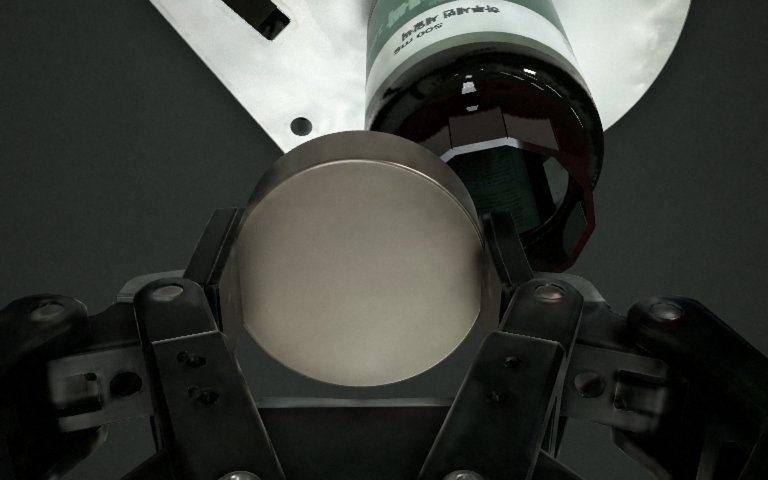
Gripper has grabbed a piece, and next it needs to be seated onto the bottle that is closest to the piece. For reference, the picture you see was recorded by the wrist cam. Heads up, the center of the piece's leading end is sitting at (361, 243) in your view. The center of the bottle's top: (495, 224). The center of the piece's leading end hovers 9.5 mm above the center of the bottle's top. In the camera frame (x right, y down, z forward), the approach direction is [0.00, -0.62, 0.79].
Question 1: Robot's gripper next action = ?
Tilt the piece's back end 13 deg away from the camera, pivoting on its leading end. Shift the piece 32 mm right and 5 mm away from the camera. Then slide it straight on.
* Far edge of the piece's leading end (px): (373, 343)
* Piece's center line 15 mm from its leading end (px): (359, 274)
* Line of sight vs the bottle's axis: 38 deg
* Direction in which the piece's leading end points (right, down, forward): [0.00, -0.43, 0.90]
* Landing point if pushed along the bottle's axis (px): (361, 218)
